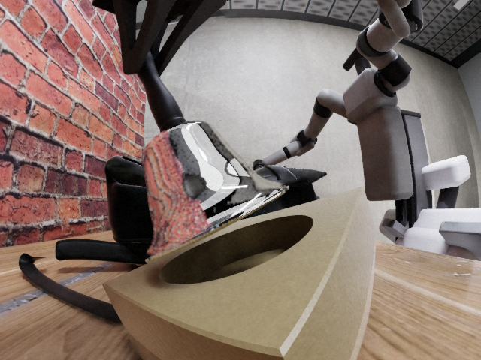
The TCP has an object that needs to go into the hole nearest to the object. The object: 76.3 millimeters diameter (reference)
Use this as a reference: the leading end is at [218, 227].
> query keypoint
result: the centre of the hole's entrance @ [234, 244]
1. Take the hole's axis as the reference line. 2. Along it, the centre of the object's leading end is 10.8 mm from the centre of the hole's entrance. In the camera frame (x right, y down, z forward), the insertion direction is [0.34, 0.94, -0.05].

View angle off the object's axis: 88°
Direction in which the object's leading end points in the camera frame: [0.47, 0.88, -0.11]
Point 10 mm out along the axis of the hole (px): [227, 225]
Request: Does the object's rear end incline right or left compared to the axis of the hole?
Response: Left
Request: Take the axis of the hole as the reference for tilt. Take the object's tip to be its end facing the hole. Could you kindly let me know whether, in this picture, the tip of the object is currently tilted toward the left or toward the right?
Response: The tip is tilted toward the right.
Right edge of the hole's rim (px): [304, 215]
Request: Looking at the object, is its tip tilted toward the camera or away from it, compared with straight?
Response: toward
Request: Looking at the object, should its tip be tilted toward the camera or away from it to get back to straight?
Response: away
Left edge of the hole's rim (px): [161, 269]
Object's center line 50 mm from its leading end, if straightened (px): [185, 131]
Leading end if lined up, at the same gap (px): [226, 224]
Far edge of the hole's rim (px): [228, 232]
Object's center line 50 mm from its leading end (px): [175, 139]
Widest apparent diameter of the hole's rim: 163 px
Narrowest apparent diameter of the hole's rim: 41 px
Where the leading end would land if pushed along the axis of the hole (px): [226, 247]
